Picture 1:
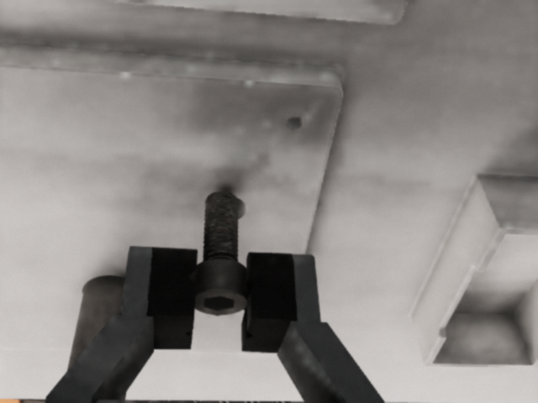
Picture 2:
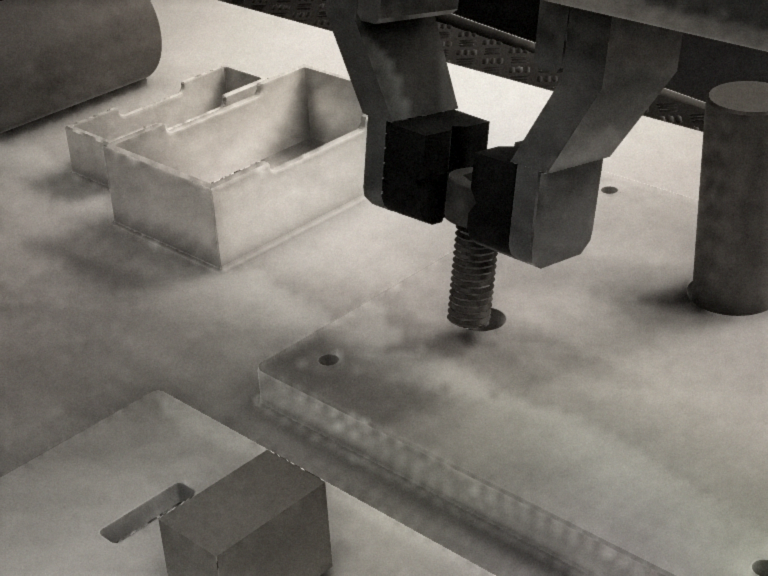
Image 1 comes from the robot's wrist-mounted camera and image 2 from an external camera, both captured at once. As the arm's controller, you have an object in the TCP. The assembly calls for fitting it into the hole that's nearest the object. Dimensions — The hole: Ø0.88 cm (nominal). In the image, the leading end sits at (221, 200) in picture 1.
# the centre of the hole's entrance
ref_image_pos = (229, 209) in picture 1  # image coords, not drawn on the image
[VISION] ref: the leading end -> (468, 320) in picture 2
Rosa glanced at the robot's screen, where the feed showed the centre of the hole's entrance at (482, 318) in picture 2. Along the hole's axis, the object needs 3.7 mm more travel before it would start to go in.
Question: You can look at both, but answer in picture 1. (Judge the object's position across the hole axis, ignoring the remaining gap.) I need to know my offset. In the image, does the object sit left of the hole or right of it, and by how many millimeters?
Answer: Left of it, 2 mm
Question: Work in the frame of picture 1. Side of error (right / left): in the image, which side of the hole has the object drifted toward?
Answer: Left
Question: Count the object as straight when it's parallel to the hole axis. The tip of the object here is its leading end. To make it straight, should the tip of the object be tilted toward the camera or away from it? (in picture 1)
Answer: The tip should be tilted 10° away from the camera.
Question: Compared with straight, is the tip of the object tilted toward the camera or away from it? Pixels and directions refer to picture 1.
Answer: The tip is tilted 10° toward the camera.
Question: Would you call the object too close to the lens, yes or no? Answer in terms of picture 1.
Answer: Yes
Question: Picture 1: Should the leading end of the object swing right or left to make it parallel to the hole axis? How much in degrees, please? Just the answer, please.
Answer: 1 degree left
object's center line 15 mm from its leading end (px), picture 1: (220, 251)
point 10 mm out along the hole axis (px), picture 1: (229, 237)
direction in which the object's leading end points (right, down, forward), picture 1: [-0.03, -0.81, 0.58]
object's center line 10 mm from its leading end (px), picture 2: (473, 271)
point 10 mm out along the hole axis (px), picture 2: (481, 273)
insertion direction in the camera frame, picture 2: [0.05, 0.87, 0.50]
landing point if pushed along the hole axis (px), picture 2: (468, 337)
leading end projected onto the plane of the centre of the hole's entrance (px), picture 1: (221, 190)
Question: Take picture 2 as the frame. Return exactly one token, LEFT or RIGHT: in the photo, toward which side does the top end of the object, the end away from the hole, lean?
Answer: RIGHT
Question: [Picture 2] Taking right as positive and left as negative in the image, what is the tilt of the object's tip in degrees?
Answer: -7°
